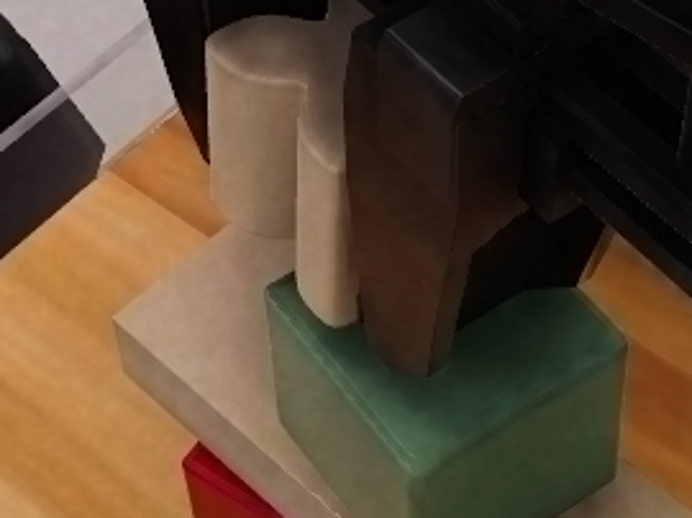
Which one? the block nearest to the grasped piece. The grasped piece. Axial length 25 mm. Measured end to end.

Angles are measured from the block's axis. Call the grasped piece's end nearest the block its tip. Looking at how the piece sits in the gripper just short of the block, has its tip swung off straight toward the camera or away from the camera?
Its tip has swung 4° toward the camera.
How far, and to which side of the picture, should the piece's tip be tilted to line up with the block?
4° to the right
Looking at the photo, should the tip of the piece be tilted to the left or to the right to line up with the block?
To the right.
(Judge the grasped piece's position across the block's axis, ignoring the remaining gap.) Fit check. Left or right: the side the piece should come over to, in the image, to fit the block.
Right
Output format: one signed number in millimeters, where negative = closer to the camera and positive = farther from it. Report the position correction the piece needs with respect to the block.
-10.0
